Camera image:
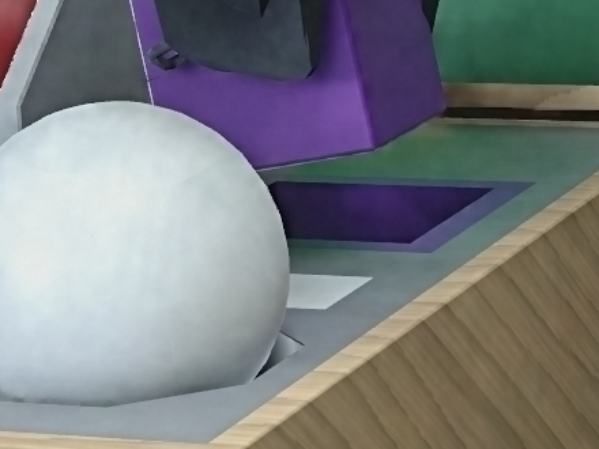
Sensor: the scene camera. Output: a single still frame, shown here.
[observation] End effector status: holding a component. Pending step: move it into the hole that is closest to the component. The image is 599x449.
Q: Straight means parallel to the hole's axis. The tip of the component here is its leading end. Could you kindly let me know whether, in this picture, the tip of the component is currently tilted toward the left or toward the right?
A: The tip is tilted toward the right.
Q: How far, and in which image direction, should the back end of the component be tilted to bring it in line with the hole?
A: 9° to the right
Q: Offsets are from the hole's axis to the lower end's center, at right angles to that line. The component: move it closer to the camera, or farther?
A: Farther
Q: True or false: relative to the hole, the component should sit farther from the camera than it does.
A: True
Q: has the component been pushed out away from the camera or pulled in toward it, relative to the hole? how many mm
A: pulled in toward the camera, 12.3 mm
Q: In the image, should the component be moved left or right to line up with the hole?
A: Right
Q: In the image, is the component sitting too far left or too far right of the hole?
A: Left
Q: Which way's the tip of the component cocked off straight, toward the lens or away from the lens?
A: Toward
